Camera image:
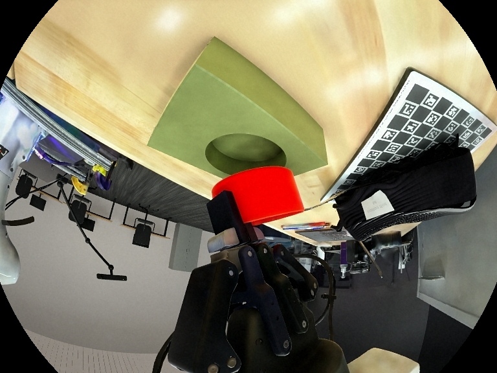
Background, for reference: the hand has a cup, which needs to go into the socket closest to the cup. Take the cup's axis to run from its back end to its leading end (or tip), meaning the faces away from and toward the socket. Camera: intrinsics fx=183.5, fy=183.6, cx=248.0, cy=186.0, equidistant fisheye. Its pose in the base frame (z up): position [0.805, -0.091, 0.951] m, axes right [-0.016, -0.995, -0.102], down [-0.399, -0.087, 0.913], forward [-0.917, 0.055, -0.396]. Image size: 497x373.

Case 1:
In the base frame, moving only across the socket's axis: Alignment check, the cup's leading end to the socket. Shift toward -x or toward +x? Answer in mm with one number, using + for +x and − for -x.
+3.0

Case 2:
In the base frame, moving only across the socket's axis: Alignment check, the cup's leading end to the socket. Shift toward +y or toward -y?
+y

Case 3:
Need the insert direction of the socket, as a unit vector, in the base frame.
[0.00, 0.00, -1.00]

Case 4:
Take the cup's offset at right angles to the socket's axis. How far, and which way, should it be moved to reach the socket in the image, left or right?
7.9 mm left

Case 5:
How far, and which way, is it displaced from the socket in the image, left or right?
7.9 mm right

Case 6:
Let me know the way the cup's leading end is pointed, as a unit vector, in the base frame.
[0.15, 0.32, -0.94]

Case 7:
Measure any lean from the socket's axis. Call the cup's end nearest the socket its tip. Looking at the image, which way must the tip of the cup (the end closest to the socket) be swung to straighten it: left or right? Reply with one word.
right

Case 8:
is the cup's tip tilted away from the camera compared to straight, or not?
no

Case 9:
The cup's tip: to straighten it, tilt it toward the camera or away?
Away, by 8°.
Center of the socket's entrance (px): (245, 159)
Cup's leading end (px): (251, 182)
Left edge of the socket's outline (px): (205, 155)
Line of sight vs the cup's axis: 74°
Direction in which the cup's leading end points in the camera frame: [-0.22, -0.94, 0.25]
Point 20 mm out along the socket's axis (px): (242, 180)
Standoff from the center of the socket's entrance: 19.7 mm
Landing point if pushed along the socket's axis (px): (253, 162)
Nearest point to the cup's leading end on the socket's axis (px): (242, 179)
